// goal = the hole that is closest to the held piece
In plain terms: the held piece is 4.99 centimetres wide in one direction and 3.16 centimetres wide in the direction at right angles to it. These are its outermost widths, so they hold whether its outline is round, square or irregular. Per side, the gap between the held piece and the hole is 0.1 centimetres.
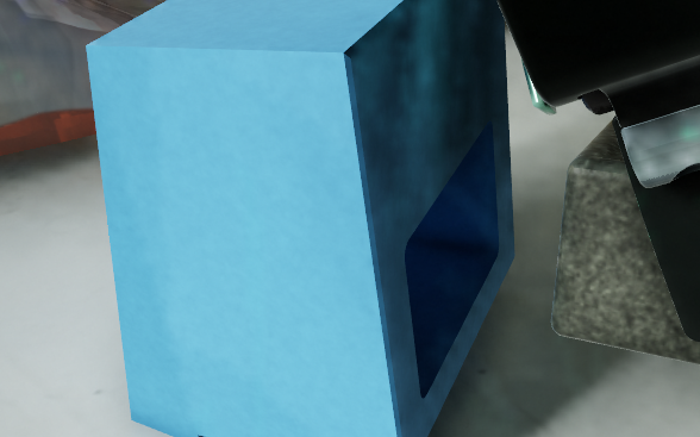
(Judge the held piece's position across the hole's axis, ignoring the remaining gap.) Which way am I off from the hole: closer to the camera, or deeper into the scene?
Deeper into the scene.
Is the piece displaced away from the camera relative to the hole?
Yes
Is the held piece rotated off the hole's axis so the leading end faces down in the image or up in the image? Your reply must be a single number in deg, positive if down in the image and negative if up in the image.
-3
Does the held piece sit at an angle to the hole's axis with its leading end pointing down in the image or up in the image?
up
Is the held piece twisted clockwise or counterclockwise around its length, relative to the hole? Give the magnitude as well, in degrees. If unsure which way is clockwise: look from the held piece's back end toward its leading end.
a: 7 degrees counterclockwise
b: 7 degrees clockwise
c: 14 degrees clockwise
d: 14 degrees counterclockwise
c
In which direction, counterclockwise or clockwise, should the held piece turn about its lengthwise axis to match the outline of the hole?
counterclockwise
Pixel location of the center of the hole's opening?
[459, 250]
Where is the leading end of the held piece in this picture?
[585, 211]
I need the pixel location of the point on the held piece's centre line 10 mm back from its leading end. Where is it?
[639, 219]
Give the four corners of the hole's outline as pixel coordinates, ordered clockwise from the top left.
[492, 116], [499, 252], [421, 404], [403, 247]
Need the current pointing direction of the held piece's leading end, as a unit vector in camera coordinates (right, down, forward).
[-0.91, -0.16, 0.39]
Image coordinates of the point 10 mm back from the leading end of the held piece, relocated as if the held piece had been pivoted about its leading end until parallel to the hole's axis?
[639, 216]
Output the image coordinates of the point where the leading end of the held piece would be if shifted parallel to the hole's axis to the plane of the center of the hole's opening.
[473, 200]
